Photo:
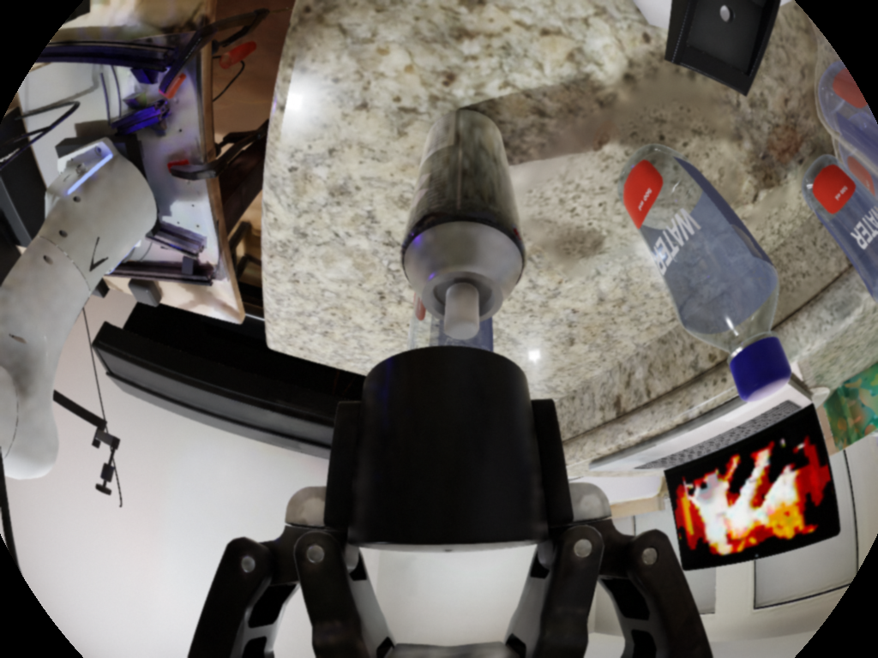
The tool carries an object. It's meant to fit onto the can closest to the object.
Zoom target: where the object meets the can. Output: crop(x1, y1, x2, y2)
crop(320, 250, 610, 540)
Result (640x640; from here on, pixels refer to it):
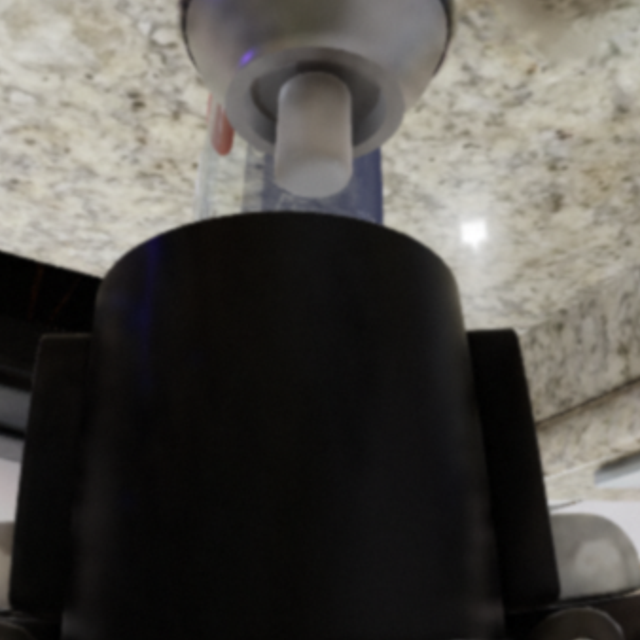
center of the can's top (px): (312, 179)
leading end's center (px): (278, 319)
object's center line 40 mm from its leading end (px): (283, 603)
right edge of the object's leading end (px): (455, 313)
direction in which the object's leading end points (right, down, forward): [-0.01, -0.76, 0.65]
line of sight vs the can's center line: 55 deg
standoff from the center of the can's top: 22.2 mm
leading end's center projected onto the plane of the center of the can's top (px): (285, 189)
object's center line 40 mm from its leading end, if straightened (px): (260, 605)

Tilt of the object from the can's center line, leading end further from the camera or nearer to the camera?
further

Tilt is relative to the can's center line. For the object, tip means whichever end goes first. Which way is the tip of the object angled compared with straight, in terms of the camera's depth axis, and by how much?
Away from the camera, 5°

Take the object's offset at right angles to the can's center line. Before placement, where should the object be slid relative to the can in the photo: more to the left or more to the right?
It should be slid more to the right.

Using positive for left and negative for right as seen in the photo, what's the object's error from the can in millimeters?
+4.2 mm

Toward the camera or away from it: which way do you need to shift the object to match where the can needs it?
Toward

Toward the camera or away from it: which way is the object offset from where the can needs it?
Away

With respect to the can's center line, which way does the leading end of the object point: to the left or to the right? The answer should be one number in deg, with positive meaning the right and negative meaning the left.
-4

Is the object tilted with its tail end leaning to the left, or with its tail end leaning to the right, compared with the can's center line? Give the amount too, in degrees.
right, 4 deg
